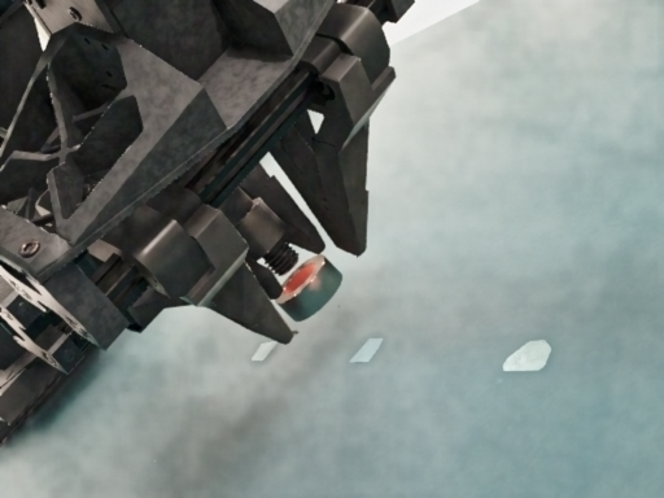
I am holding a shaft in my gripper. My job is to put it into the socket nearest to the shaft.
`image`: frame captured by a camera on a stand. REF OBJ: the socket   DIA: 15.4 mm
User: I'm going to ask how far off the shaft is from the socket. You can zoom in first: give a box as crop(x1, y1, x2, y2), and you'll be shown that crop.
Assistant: crop(200, 190, 340, 330)
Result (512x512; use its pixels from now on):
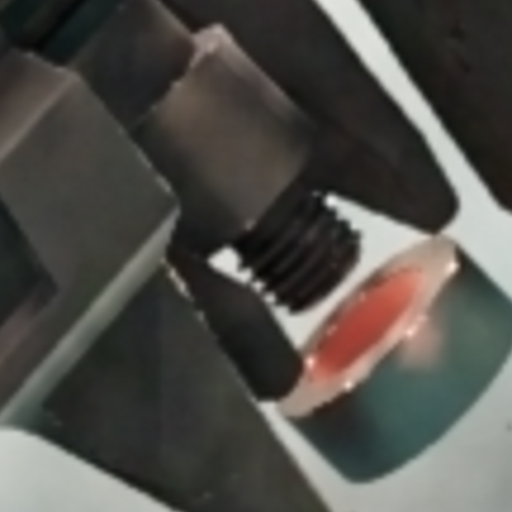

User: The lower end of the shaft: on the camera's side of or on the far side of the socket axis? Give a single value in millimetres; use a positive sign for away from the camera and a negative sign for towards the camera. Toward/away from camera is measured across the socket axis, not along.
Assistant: +4.7

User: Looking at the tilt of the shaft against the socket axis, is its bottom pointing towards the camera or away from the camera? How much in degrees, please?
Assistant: Towards, 2 degrees

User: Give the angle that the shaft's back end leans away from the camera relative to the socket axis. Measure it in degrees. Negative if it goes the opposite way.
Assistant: +2

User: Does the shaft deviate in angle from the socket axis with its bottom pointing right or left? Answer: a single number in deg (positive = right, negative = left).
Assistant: 0

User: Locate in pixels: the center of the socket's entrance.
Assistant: (364, 324)

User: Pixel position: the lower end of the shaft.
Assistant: (331, 280)

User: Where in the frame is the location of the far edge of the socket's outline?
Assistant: (349, 309)

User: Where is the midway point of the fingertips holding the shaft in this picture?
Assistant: (311, 234)

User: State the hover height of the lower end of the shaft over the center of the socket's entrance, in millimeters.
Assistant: 4.3 mm

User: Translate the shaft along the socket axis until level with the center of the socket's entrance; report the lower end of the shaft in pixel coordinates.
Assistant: (360, 309)

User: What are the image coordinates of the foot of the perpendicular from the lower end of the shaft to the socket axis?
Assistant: (335, 295)
